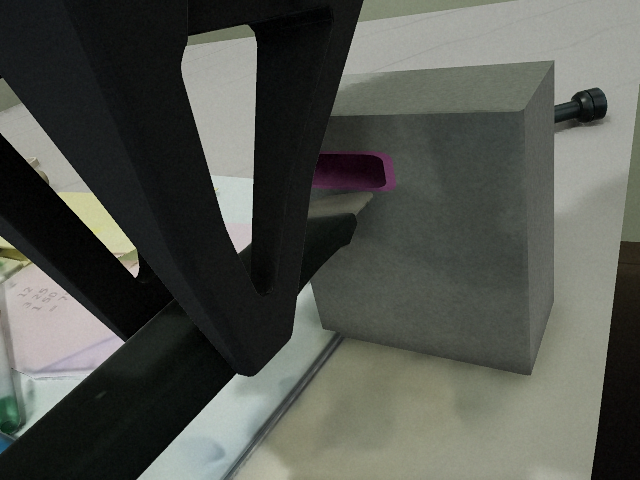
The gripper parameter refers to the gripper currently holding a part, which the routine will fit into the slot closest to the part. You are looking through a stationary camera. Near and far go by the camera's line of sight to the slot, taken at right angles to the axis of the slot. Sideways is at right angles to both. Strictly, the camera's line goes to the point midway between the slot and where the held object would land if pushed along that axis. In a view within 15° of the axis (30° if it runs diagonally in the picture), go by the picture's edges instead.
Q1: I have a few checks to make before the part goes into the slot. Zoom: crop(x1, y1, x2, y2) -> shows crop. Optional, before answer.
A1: crop(60, 140, 400, 480)
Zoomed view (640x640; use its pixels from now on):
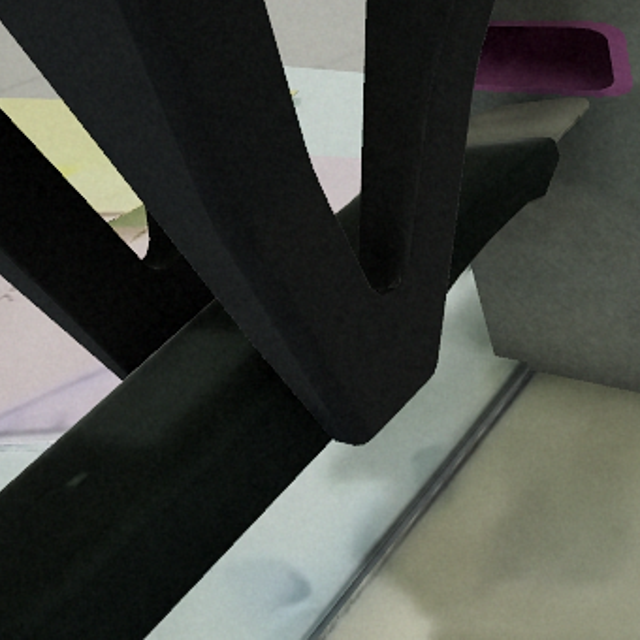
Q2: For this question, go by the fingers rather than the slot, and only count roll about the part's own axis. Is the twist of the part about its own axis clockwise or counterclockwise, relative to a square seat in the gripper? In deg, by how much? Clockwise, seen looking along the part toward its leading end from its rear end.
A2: Counterclockwise, 6°
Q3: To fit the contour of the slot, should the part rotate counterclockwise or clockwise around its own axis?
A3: Clockwise
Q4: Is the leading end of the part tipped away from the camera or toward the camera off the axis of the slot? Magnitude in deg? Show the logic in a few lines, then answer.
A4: Leading end at (538, 102)
50 mm back along its center line: (340, 293)
If it were straight, that would be at (345, 303)
The difference has a component of 3.8 px toward the camera
At about 4.97 px/mm, that's 3.8 / 4.97 = 0.8 mm
Its rear end leans asin(0.8 / 50) = 1° that way, so its leading end points away from the camera
Answer: Away, 1°
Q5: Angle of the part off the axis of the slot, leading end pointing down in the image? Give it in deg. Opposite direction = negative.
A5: 1
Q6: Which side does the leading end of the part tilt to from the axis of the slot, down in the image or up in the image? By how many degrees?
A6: Down, 1°
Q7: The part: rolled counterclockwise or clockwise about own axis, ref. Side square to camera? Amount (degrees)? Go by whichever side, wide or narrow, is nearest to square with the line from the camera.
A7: Clockwise, 31°
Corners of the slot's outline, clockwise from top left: (442, 25), (605, 27), (616, 91), (457, 83)
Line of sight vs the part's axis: 39°
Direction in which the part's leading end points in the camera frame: [0.49, -0.50, 0.71]
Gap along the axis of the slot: 2.4 mm
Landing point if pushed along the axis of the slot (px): (545, 95)
